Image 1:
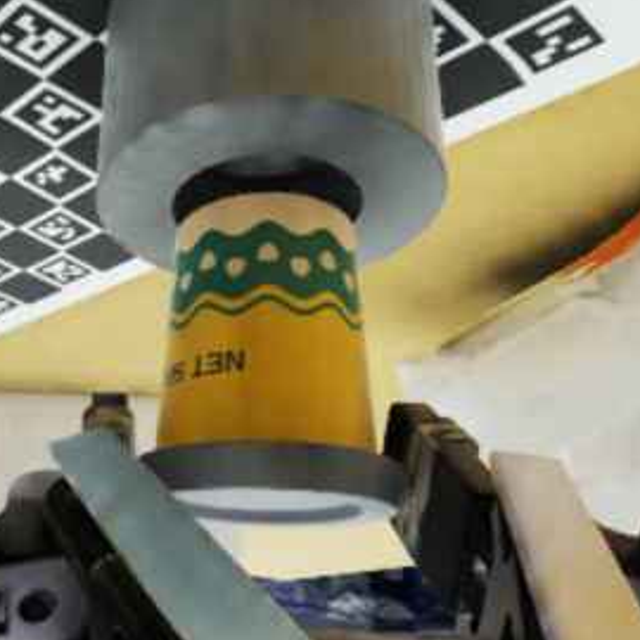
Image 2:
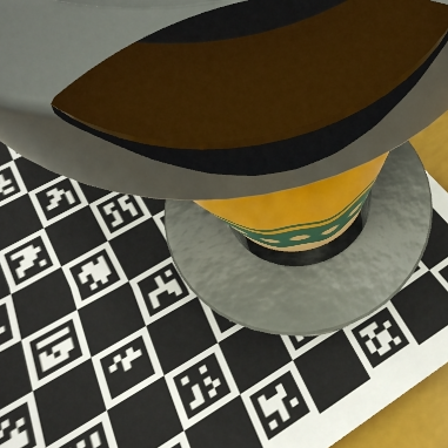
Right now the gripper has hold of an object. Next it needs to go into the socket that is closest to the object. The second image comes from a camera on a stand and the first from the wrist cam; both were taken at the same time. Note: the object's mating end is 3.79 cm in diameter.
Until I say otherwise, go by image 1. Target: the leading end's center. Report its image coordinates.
(263, 234)
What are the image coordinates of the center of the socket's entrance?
(265, 209)
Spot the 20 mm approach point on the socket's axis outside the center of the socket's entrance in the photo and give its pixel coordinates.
(266, 297)
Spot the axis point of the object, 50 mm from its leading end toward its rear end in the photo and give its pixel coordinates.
(263, 476)
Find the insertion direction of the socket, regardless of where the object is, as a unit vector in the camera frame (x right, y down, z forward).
[0.05, -0.94, 0.35]
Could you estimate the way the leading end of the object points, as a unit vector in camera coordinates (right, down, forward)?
[0.05, -0.96, 0.29]
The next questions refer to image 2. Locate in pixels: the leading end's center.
(294, 182)
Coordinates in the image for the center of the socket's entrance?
(297, 194)
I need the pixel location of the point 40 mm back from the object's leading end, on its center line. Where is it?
(255, 31)
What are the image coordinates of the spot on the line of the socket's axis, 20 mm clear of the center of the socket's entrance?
(288, 149)
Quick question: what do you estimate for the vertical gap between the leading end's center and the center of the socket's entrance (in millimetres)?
6.0 mm
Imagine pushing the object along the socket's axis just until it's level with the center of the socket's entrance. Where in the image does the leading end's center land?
(296, 193)
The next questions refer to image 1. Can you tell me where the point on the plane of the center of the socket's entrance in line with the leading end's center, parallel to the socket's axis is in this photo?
(263, 208)
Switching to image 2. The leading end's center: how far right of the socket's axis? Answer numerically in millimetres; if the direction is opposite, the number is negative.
-0.3
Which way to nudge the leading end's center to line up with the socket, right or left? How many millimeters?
Right, 0.3 mm
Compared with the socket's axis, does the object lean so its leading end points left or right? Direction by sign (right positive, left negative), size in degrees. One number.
1
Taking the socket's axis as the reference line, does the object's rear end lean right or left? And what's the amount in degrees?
Left, 1 degree
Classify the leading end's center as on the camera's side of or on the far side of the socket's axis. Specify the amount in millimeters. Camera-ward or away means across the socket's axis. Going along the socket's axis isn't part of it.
Far side, 0.5 mm
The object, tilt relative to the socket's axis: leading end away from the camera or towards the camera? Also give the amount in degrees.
Away, 3 degrees
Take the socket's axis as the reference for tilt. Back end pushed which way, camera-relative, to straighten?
Away from the camera.
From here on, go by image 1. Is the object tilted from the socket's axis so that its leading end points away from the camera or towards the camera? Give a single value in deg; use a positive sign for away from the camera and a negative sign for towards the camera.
-4
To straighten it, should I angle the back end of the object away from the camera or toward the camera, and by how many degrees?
Toward the camera, 4 degrees
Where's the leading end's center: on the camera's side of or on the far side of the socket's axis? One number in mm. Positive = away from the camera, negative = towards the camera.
-0.4
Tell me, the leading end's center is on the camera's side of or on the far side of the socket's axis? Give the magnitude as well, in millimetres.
Camera's side, 0.4 mm
